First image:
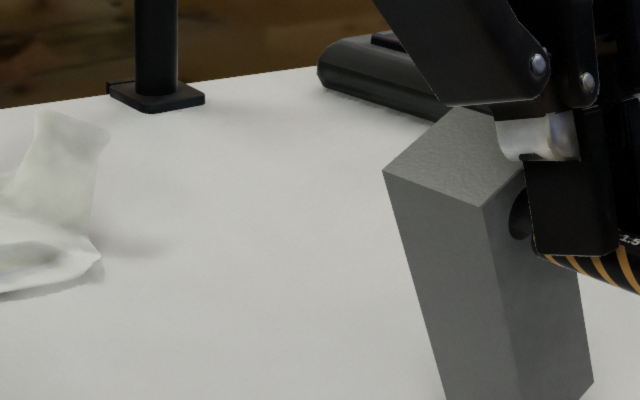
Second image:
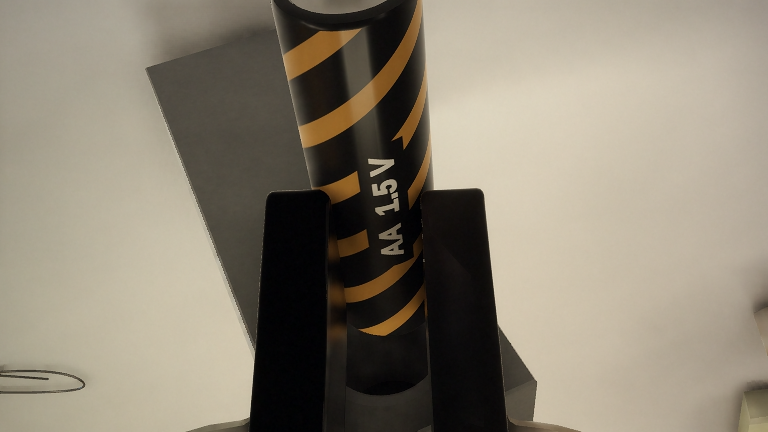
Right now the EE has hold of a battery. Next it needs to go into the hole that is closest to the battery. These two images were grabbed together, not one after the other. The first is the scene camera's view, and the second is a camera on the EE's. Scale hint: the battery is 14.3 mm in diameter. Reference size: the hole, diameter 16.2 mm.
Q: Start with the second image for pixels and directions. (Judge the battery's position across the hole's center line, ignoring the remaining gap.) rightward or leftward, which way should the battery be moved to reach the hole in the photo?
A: leftward
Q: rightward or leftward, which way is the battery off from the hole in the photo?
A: rightward
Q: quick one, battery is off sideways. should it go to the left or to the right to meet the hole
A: to the left
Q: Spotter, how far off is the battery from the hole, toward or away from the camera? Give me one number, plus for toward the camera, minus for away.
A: -2.7 mm
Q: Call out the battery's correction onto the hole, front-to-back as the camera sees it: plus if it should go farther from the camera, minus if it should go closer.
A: -2.7 mm
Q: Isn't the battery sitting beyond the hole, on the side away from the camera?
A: Yes
